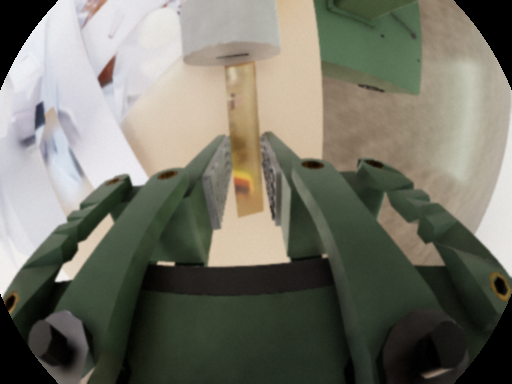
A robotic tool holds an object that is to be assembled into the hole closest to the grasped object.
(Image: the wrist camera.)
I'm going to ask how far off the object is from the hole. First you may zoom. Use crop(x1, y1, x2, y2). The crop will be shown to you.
crop(150, 0, 300, 150)
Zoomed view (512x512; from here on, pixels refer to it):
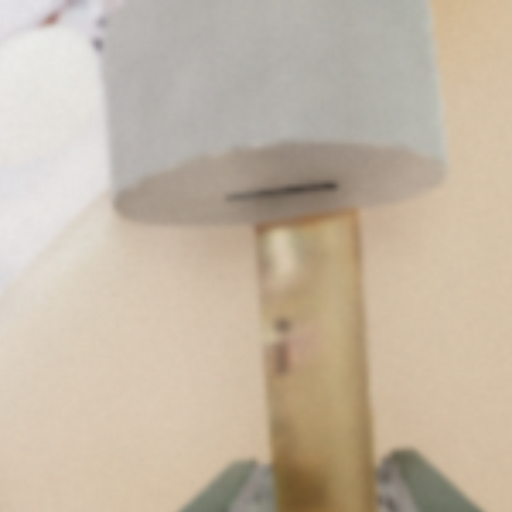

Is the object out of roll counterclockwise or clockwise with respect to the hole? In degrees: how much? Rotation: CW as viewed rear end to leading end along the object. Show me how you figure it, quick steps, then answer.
Across its leading end, its midline runs from (256, 220) to (359, 208)
Matched to the hole, that would run from (253, 218) to (360, 210)
So it's rolled about 14° counterclockwise
So: Counterclockwise, 14°

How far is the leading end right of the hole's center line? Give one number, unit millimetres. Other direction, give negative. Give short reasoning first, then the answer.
Leading end at (306, 213), hole at (280, 191)
Gap along the axis ≈ 5.4 mm
Pushed straight in, it lands at (304, 186)
Its miss has a component of 23.9 px right
Scale that way ≈ 5.67 px/mm
Offset = 23.9 / 5.67 = 4.2 mm
So: +4.2

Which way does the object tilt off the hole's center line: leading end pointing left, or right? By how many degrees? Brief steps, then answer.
Leading end at (306, 213)
50 mm back along its center line: (325, 478)
If it were straight, that would be at (331, 477)
The difference has a component of 5.9 px left
At about 5.33 px/mm, that's 5.9 / 5.33 = 1.1 mm
Its rear end leans asin(1.1 / 50) = 1° that way, so its leading end points right
So: Right, 1°
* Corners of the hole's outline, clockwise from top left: (224, 196), (337, 183), (336, 187), (226, 200)
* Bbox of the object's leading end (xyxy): [254, 206, 360, 221]
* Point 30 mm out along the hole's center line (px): (295, 346)
